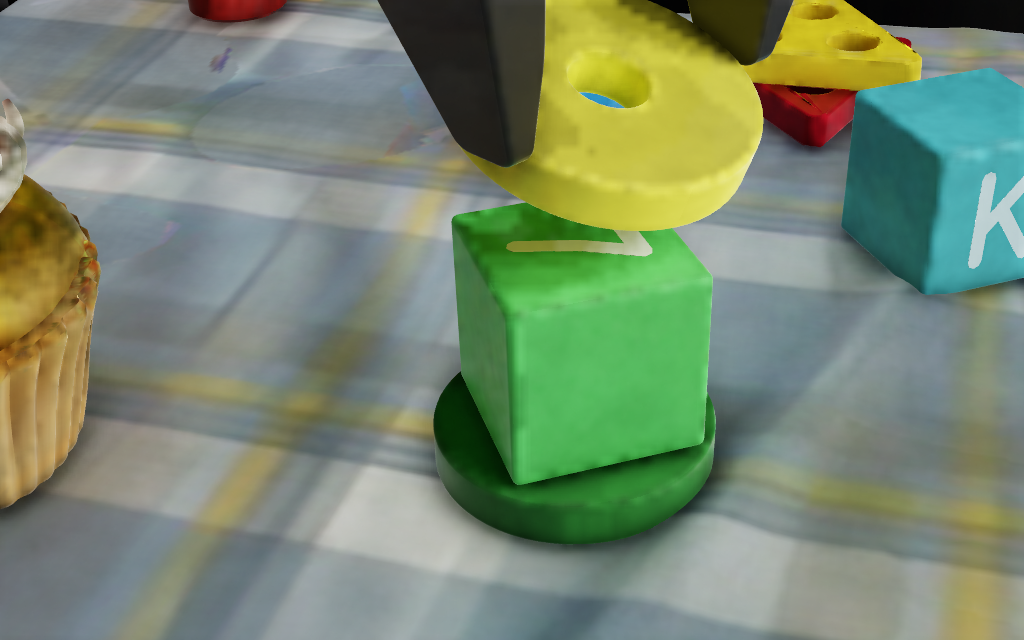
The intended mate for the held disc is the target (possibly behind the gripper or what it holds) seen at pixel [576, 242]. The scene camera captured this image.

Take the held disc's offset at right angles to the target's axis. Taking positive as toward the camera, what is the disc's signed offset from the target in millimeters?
-5.3 mm
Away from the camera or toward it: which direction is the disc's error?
Away from the camera.
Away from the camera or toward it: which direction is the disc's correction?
Toward the camera.
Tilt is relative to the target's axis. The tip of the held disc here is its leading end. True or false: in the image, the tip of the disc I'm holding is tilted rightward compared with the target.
False
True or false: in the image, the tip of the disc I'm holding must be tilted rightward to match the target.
True
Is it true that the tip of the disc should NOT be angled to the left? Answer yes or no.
yes
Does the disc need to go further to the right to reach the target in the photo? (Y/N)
N
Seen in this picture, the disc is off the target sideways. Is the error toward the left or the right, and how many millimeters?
Toward the right, 2.7 mm
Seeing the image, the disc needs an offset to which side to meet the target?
The left
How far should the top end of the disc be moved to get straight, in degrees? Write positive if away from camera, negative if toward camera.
+13.7°
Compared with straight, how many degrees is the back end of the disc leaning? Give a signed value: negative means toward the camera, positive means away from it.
-13.7°
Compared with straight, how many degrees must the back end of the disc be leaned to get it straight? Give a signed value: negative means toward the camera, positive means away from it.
+13.7°
